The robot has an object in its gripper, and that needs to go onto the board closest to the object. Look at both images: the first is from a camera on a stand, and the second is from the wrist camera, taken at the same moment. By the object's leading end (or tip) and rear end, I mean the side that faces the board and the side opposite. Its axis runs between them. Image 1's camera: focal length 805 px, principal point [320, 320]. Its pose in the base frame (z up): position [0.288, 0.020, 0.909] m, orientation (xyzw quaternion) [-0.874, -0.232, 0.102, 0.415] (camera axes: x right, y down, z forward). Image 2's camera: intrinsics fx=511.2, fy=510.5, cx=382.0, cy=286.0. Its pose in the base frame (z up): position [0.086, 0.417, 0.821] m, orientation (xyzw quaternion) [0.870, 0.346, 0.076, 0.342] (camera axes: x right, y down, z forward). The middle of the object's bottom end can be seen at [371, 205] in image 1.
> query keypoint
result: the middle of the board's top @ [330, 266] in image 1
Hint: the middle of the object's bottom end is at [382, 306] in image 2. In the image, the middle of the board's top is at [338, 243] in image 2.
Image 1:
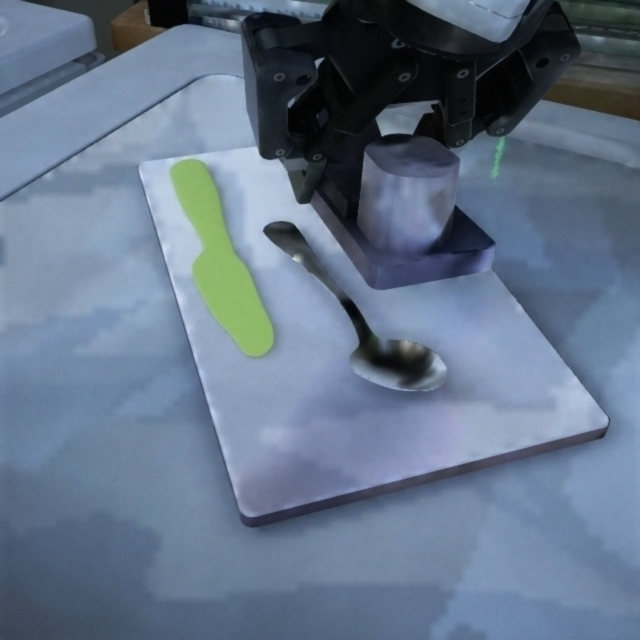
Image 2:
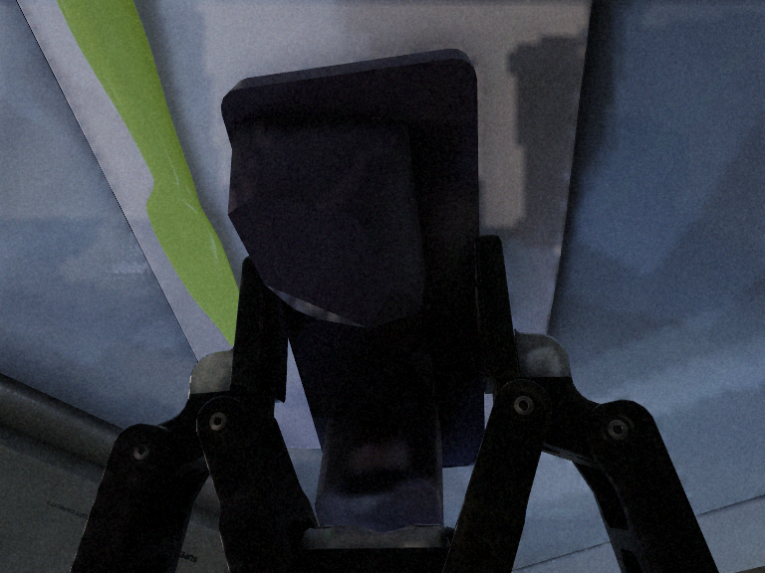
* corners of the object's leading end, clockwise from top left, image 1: [270, 151], [370, 143], [498, 272], [372, 290]
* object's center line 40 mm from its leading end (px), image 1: [380, 126]
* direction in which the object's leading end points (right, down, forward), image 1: [-0.06, 0.82, 0.57]
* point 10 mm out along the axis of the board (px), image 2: [333, 260]
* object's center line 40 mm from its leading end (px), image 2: [376, 406]
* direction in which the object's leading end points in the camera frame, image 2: [0.04, -0.60, 0.80]
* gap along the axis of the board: 33 mm
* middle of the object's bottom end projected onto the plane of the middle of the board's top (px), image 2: [392, 244]
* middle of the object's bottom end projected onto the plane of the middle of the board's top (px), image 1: [367, 260]

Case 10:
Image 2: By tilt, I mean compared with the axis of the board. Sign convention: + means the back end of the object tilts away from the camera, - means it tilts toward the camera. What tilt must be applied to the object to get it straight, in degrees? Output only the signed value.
+5

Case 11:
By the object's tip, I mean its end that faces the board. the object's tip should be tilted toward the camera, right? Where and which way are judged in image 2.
yes

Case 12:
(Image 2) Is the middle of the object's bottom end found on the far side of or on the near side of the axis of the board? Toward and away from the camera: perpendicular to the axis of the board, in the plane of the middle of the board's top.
near side

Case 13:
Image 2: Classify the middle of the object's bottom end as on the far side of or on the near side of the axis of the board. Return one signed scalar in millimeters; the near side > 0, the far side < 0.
5

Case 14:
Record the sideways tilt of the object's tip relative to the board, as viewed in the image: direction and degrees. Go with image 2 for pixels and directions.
Left, 3°

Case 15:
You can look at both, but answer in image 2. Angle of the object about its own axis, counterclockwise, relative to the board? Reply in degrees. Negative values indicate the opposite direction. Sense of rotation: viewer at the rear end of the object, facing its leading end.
2

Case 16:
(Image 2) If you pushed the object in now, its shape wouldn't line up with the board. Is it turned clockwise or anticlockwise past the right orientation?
It's turned anticlockwise past it.

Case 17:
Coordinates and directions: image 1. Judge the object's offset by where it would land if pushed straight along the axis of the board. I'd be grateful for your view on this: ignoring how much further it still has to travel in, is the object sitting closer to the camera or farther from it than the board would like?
farther

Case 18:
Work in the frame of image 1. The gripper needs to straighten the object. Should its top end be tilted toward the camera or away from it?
toward

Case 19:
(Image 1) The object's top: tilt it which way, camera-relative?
Toward the camera.
